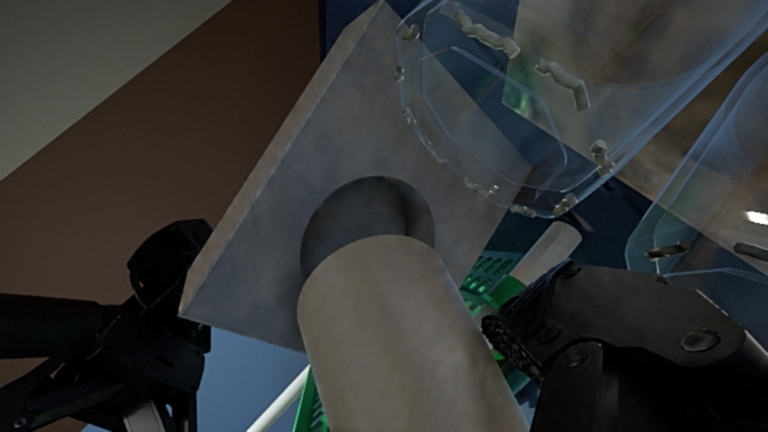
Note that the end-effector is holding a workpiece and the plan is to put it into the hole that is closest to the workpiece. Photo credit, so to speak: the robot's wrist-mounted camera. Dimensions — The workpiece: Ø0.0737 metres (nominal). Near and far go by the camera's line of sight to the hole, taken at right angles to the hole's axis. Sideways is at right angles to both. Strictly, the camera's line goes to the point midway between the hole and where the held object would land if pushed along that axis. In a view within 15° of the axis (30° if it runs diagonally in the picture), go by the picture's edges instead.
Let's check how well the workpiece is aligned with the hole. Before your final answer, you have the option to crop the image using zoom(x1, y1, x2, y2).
zoom(190, 42, 580, 432)
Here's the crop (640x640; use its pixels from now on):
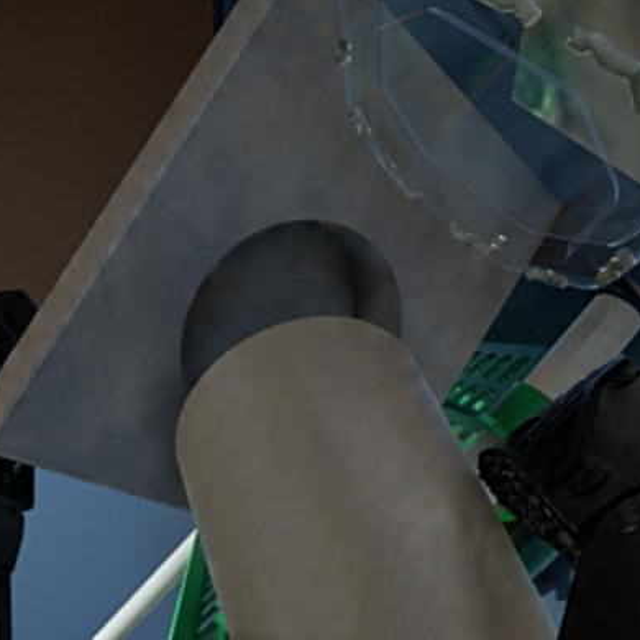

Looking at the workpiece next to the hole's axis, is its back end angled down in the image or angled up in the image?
Down

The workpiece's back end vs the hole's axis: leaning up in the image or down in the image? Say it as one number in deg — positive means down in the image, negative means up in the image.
14

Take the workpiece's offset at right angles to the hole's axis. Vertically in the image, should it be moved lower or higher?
Higher

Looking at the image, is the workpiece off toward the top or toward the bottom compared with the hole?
It's off toward the bottom of the image.
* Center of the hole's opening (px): (302, 339)
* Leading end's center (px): (306, 426)
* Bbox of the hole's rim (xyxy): [180, 219, 402, 449]
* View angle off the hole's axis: 32°
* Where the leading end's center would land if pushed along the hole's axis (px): (281, 397)
